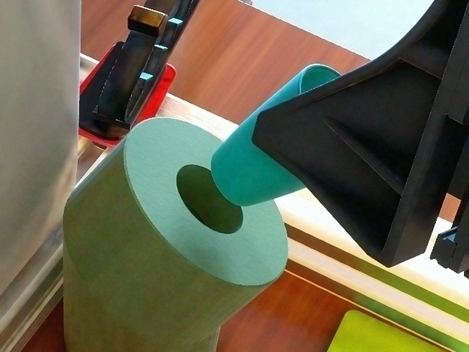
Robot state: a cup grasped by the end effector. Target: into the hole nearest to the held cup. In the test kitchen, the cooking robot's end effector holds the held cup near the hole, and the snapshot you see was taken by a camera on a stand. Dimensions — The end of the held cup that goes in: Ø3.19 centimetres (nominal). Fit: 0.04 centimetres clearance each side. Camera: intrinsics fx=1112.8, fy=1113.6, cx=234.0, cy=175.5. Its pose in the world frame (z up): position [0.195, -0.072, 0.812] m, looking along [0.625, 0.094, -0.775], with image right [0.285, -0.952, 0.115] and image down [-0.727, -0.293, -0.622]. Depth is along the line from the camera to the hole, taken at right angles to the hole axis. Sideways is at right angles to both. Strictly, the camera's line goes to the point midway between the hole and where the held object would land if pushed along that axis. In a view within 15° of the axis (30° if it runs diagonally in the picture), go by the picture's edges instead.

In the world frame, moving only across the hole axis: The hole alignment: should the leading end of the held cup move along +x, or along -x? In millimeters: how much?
0 mm

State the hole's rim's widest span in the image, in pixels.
84

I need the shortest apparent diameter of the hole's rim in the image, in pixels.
46

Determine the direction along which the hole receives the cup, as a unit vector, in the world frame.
[-0.28, 0.47, -0.84]

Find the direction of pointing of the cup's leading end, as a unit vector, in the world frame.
[-0.12, 0.58, -0.80]

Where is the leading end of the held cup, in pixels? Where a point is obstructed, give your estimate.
(233, 177)

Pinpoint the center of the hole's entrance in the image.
(210, 198)

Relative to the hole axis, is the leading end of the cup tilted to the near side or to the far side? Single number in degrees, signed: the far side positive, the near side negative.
6

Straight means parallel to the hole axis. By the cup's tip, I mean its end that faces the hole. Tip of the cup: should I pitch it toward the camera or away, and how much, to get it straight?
Toward, 6°

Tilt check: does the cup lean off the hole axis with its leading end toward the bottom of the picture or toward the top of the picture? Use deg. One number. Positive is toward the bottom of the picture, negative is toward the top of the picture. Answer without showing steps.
-9

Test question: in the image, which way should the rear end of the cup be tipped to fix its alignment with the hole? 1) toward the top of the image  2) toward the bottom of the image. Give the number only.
1

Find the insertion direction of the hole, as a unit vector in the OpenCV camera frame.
[-0.63, 0.58, 0.52]

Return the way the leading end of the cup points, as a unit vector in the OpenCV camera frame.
[-0.68, 0.42, 0.60]

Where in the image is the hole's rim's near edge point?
(192, 214)

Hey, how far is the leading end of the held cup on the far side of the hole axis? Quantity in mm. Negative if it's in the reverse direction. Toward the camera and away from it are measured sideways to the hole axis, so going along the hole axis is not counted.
1

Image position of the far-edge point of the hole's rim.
(226, 183)

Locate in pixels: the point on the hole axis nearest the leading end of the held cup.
(232, 177)

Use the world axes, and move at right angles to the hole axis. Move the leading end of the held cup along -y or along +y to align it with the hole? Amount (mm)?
0 mm

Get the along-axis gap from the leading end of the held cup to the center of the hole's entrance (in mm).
14

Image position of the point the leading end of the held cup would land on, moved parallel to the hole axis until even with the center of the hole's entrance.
(211, 198)
